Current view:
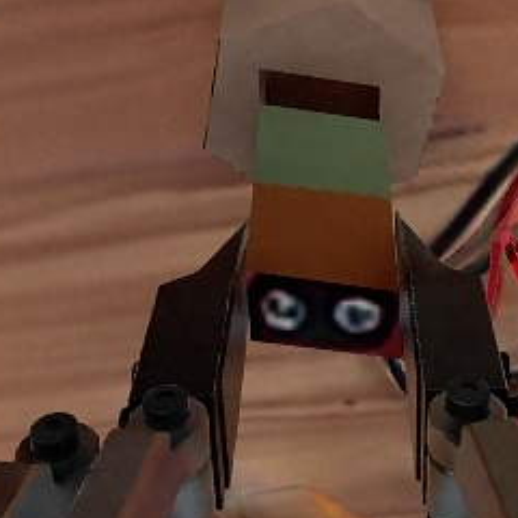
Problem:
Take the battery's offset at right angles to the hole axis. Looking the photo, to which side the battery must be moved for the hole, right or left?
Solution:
Left
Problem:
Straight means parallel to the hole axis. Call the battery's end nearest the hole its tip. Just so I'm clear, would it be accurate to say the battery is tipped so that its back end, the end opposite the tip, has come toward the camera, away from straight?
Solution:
No
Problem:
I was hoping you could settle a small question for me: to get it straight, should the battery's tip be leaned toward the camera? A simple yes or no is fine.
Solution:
No
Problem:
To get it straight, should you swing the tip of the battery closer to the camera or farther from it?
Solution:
farther
